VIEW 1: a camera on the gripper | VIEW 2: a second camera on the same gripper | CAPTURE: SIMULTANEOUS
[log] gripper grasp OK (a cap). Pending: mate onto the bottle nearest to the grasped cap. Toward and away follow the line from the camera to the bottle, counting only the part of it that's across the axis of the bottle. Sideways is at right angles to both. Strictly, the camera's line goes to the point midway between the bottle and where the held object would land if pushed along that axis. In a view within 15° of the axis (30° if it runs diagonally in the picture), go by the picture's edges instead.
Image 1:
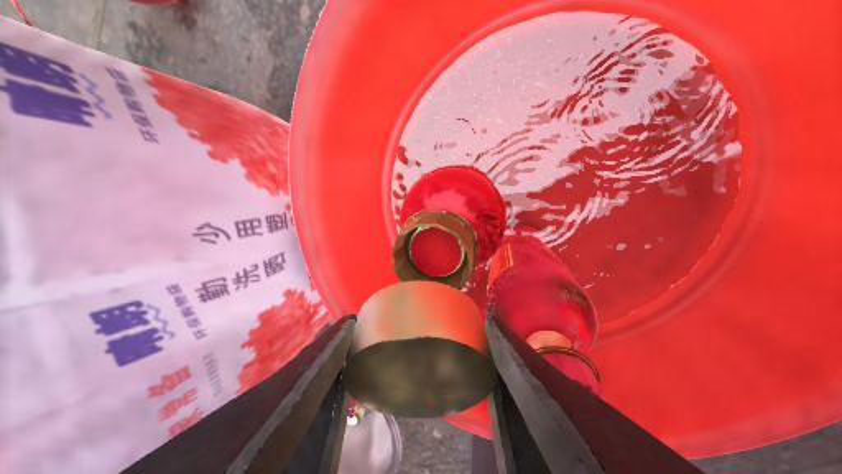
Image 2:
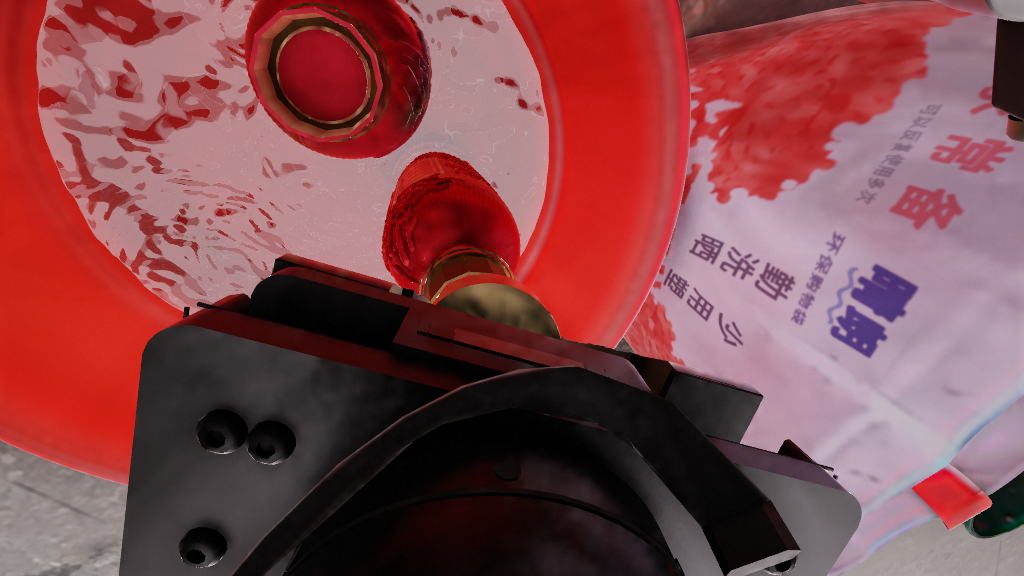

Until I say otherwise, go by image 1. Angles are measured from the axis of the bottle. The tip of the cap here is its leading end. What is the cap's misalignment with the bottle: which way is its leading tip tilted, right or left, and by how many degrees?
Left, 18 degrees
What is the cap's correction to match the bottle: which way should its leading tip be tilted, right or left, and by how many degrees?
Right, 18 degrees
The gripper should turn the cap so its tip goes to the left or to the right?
So the tip goes to the right.
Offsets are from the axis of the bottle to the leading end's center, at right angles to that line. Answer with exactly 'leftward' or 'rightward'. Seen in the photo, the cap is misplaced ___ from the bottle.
rightward
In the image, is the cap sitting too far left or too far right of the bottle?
Right
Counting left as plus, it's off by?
-6.8 mm
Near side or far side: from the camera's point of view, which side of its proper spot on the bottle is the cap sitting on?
Far side
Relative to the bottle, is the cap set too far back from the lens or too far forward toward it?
Too far back from the lens, 8.5 mm.
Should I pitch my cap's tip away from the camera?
Yes.
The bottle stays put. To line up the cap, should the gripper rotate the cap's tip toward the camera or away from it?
Rotate the tip 9° away from the camera.
